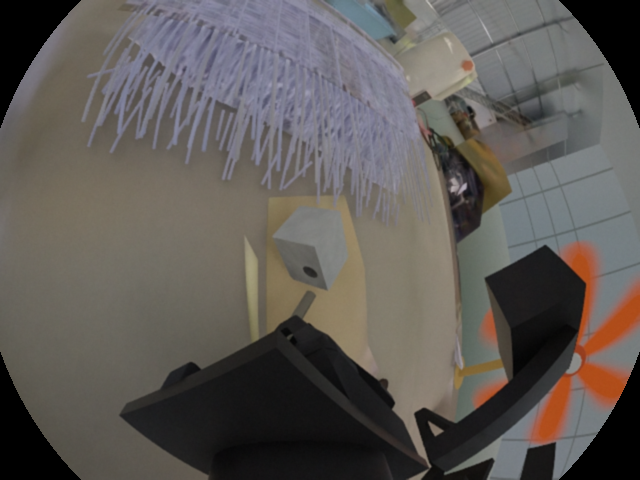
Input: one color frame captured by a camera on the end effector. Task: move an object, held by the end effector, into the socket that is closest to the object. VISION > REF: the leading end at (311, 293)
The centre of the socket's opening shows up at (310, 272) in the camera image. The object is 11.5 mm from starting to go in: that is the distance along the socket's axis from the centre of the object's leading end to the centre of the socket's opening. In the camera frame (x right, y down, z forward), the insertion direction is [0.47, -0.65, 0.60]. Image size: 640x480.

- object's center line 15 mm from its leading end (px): (301, 309)
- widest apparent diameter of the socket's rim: 14 px
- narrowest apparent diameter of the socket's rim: 7 px
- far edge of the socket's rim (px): (308, 275)
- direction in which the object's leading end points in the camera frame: [0.43, -0.61, 0.66]
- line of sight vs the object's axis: 61 degrees
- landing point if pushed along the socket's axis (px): (318, 282)
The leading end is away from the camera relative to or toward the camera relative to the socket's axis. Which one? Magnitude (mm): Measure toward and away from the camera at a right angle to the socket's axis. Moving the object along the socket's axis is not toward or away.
away, 6 mm
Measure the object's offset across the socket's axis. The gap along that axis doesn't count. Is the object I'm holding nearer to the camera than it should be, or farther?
It's farther than it should be.
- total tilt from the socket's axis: 5 degrees
